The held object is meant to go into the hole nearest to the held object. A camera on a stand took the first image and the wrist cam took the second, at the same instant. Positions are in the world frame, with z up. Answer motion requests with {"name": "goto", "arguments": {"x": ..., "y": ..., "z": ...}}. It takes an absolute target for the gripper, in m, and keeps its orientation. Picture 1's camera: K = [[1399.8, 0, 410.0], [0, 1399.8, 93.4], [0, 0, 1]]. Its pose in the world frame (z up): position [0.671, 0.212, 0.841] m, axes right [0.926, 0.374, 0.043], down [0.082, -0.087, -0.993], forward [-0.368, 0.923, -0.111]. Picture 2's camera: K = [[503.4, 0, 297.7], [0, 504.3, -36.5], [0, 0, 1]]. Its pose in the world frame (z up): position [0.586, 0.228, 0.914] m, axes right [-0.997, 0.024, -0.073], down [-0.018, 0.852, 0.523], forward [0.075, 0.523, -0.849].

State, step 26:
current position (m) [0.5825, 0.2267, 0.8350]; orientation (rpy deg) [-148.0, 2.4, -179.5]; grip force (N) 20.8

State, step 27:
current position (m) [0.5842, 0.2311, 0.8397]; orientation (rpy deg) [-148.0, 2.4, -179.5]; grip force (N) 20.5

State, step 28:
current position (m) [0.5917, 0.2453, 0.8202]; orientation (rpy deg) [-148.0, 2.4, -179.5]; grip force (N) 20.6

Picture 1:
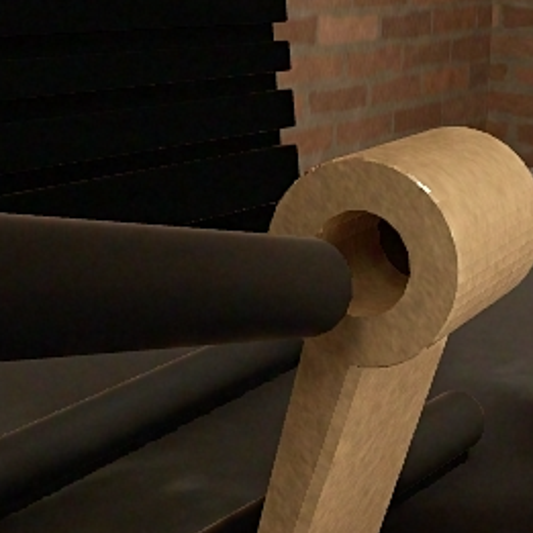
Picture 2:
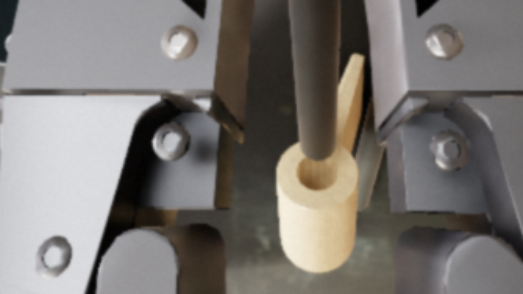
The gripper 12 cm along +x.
{"name": "goto", "arguments": {"x": 0.7117, "y": 0.2453, "z": 0.8202}}

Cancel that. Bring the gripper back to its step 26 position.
{"name": "goto", "arguments": {"x": 0.5825, "y": 0.2267, "z": 0.8350}}
